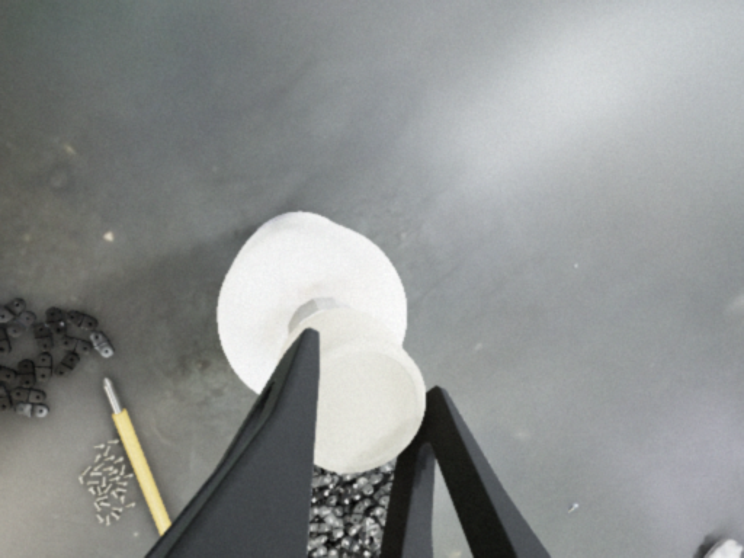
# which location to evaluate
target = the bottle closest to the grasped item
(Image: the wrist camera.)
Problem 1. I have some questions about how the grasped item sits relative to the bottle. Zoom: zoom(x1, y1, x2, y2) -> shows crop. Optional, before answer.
zoom(210, 220, 450, 460)
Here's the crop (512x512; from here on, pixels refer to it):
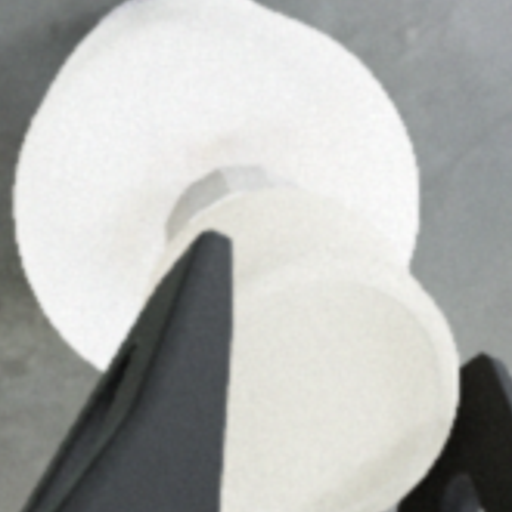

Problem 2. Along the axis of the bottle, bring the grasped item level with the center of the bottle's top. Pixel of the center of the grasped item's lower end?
(244, 234)

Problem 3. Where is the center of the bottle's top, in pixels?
(254, 271)

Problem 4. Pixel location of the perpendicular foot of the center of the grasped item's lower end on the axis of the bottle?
(291, 367)

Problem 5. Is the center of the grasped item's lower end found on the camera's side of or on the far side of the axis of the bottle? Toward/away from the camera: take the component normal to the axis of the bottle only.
camera's side

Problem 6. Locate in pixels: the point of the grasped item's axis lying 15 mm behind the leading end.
(299, 366)

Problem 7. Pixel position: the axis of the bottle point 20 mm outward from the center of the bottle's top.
(270, 313)

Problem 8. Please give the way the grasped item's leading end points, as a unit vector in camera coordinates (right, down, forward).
[-0.25, -0.18, 0.95]

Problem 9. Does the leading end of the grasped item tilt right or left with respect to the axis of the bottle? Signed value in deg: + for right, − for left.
-1
